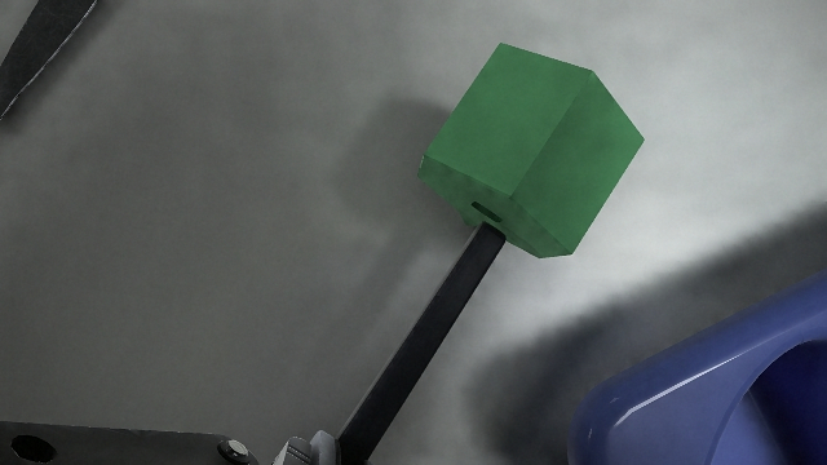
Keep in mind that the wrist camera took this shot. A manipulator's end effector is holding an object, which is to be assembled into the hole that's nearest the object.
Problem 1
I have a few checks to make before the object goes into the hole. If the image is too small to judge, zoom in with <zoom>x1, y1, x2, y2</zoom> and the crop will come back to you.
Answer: <zoom>420, 200, 560, 340</zoom>
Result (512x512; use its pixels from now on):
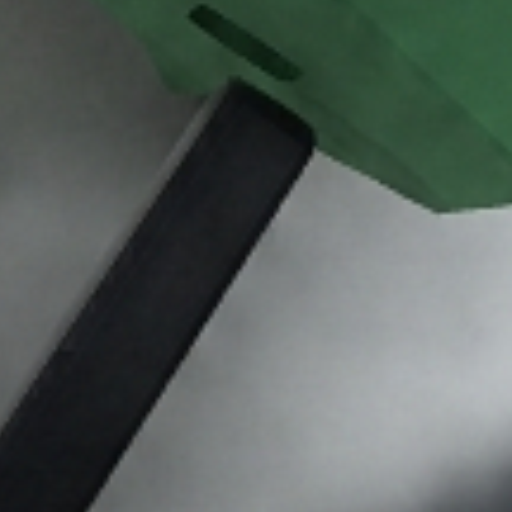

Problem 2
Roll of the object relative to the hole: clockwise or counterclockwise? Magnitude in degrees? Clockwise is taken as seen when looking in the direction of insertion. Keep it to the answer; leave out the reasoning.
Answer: Clockwise, 6°

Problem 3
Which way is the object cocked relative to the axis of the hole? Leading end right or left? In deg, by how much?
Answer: 0°

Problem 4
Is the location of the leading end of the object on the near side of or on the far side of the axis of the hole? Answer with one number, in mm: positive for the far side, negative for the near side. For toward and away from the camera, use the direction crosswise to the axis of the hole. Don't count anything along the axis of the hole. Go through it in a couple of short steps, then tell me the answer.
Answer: Leading end at [276, 101], hole at [244, 44]
Gap along the axis ≈ 2.2 mm
Pushed straight in, it lands at [290, 79]
Its miss has a component of 4.3 px to the far side
Scale that way ≈ 2.6 px/mm
Offset = 4.3 / 2.6 = 1.7 mm
Final answer: 1.7

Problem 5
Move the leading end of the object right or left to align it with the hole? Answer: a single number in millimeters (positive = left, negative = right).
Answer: 4.6

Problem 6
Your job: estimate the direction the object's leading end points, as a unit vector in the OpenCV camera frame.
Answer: [0.55, -0.83, 0.06]

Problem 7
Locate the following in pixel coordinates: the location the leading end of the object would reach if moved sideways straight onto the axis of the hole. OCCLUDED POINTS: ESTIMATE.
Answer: [230, 66]

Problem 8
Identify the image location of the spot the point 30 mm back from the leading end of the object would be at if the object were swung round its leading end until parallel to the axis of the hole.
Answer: [73, 409]

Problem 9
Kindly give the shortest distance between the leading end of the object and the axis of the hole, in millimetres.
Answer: 4.9 mm
